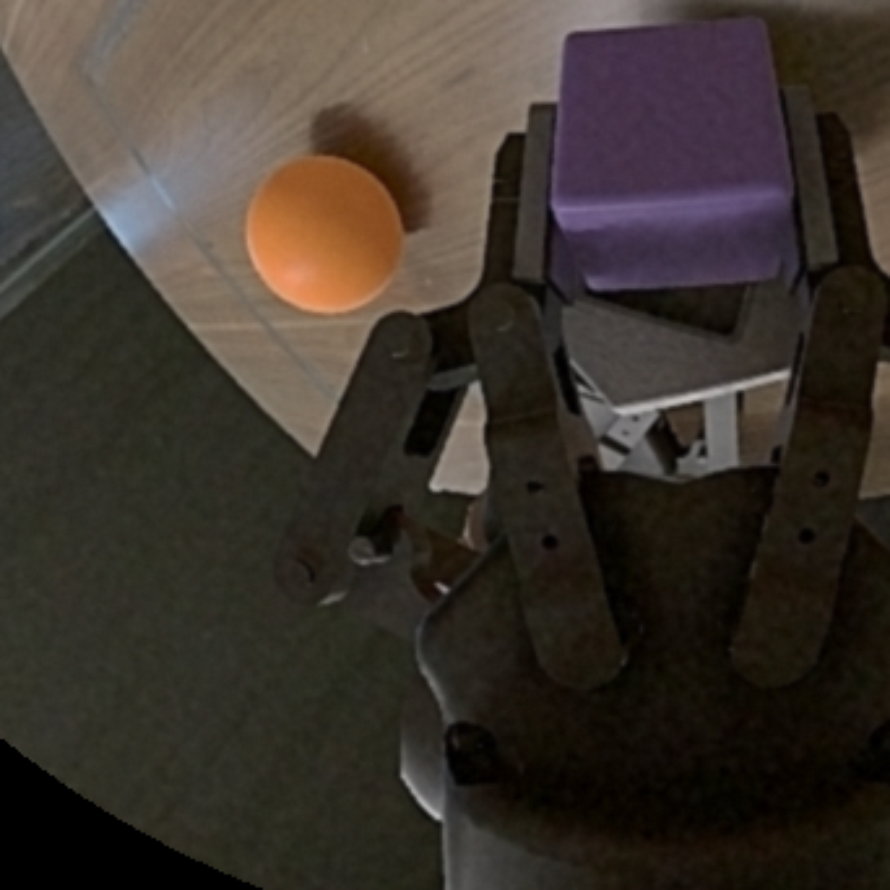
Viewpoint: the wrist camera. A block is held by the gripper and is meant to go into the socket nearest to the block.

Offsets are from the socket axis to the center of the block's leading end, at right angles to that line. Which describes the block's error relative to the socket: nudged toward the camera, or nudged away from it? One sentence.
It's nudged away from the camera.

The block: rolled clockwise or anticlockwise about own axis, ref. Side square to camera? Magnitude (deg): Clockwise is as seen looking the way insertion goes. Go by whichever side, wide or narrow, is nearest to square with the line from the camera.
4 degrees clockwise

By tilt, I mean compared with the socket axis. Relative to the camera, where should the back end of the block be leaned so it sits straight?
Toward the camera

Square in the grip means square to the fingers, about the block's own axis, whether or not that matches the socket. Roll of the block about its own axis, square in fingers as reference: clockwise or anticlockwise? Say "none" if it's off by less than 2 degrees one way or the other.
none

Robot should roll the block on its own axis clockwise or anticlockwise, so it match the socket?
clockwise

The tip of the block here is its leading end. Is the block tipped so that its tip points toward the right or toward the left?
Its tip points toward the right.

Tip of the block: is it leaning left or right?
Right.

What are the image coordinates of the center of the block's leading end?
[679, 206]

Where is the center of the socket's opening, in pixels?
[674, 235]

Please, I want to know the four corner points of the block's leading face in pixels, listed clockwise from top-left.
[594, 138], [758, 126], [778, 280], [588, 292]

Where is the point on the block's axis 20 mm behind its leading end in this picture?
[674, 162]

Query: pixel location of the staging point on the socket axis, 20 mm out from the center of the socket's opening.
[672, 207]

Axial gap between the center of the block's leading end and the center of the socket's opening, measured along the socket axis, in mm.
12.9 mm

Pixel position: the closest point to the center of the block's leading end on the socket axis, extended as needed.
[673, 218]

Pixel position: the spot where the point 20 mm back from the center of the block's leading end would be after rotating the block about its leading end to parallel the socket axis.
[678, 173]

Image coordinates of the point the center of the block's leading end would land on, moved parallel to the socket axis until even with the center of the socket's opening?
[680, 224]
